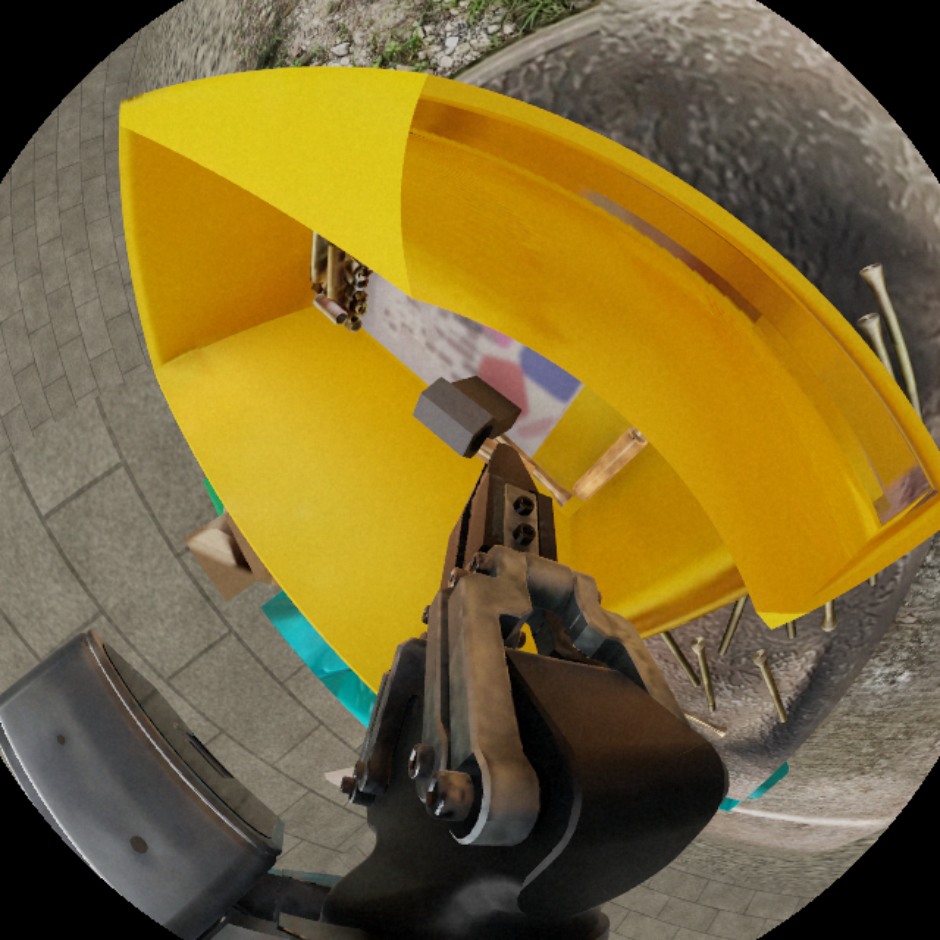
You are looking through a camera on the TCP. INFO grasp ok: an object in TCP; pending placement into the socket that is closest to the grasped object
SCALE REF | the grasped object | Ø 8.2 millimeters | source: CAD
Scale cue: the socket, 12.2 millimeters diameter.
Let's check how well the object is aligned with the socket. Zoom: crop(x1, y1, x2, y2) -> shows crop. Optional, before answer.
crop(390, 340, 540, 490)
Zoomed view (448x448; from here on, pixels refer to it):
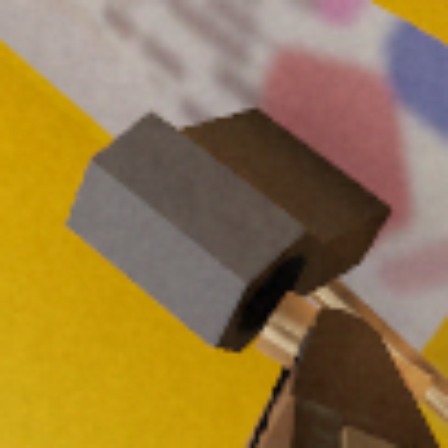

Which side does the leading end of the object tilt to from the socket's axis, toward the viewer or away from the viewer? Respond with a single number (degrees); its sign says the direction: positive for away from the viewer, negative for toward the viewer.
-12

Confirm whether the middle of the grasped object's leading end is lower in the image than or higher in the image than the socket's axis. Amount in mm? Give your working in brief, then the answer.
Leading end at (272, 318), socket at (272, 294)
Gap along the axis ≈ 1.0 mm
Pushed straight in, it lands at (265, 313)
Its miss has a component of 18.9 px toward the bottom of the picture
Scale that way ≈ 8.14 px/mm
Offset = 18.9 / 8.14 = 2.3 mm
=> 2.3 mm lower

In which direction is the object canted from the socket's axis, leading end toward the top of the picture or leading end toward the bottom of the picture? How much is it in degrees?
8° down

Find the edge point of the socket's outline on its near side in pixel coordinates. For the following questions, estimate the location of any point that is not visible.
(260, 284)

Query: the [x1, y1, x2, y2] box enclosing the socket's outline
[237, 253, 305, 333]

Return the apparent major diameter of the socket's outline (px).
100

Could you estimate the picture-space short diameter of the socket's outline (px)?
28

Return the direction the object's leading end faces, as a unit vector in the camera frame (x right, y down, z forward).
[-0.85, -0.53, 0.05]

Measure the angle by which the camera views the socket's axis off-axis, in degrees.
74

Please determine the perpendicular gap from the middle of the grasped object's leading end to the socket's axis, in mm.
4.1
